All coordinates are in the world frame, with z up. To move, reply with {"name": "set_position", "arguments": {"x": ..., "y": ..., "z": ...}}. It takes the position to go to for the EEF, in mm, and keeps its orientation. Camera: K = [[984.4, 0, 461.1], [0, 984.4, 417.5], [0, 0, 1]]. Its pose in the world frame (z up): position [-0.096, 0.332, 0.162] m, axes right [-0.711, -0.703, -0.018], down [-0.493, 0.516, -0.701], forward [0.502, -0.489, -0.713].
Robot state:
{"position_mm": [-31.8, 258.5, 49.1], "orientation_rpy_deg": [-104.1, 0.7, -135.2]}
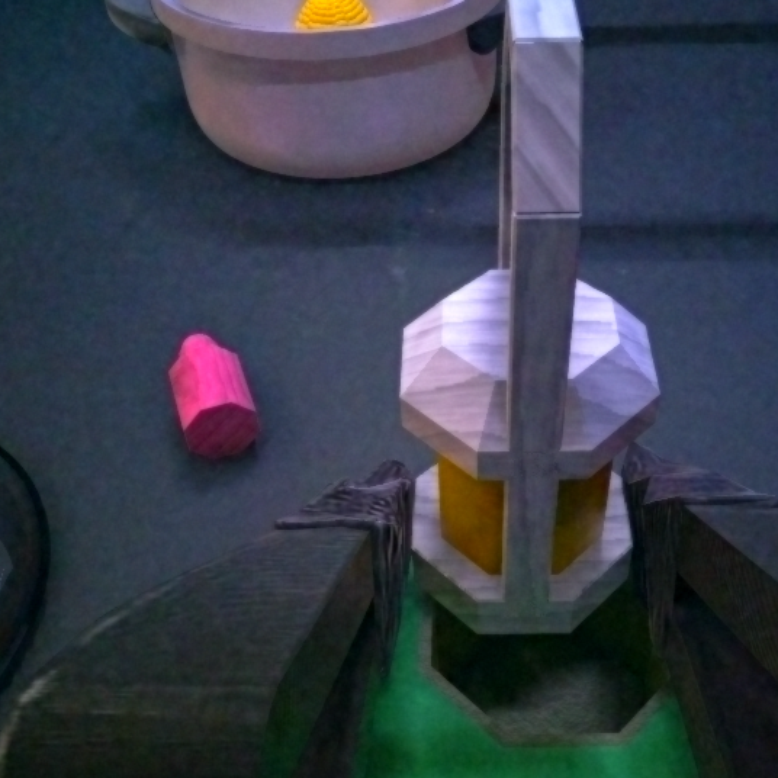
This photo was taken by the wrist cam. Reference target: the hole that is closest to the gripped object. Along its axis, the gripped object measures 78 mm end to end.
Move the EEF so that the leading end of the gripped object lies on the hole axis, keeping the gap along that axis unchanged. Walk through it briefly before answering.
Now at [-31.8, 258.5, 49.1]
Move by [-8.6, 1.4, 0.0]
x: -31.8 - 8.6 = -40.4
y: 258.5 + 1.4 = 259.9
z: 49.1 + 0.0 = 49.1
So: {"name": "set_position", "arguments": {"x": -40.4, "y": 259.9, "z": 49.1}}
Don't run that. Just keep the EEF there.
{"name": "set_position", "arguments": {"x": -31.8, "y": 258.5, "z": 49.1}}
